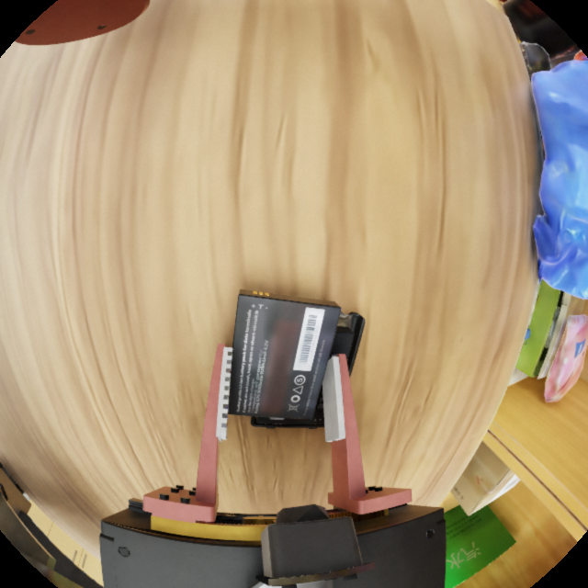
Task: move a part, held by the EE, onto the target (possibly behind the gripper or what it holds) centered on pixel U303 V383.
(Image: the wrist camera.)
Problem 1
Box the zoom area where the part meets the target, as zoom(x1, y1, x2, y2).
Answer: zoom(90, 200, 440, 550)
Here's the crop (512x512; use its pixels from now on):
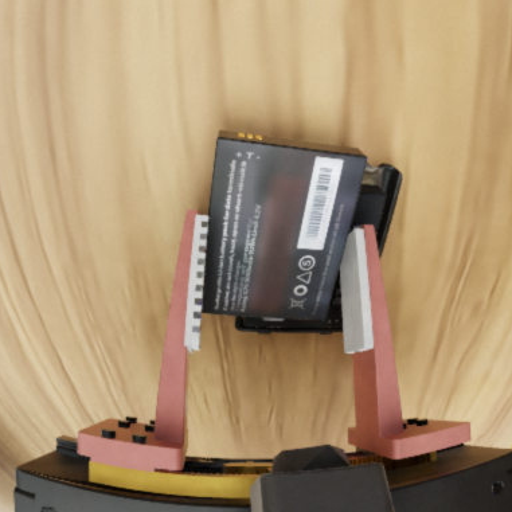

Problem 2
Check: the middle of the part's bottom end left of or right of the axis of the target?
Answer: left

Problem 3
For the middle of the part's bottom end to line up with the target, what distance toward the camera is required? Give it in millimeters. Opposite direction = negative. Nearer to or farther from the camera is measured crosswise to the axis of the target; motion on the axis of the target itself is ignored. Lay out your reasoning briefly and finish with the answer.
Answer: Leading end at (274, 229), target at (312, 267)
Gap along the axis ≈ 4.6 mm
Pushed straight on, it lands at (273, 223)
Its miss has a component of 53.1 px toward the camera
Scale that way ≈ 2.14 px/mm
Offset = 53.1 / 2.14 = 24.8 mm
So: -24.8

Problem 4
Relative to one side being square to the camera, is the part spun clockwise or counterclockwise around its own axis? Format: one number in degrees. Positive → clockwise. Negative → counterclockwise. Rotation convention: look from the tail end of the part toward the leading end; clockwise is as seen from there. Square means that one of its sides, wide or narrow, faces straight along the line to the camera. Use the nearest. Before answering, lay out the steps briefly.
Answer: Across its leading end, its midline runs from (207, 222) to (338, 234)
Square to the camera, that would run from (209, 241) to (339, 215)
So it's rolled about 19° clockwise
So: +19

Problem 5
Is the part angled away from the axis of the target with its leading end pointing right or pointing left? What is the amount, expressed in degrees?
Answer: 0°
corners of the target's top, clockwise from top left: (262, 183), (388, 194), (349, 328), (243, 327)
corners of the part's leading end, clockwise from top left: (218, 128), (359, 147), (320, 304), (201, 296)
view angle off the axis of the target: 37°
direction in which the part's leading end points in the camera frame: [-0.16, -0.26, 0.95]
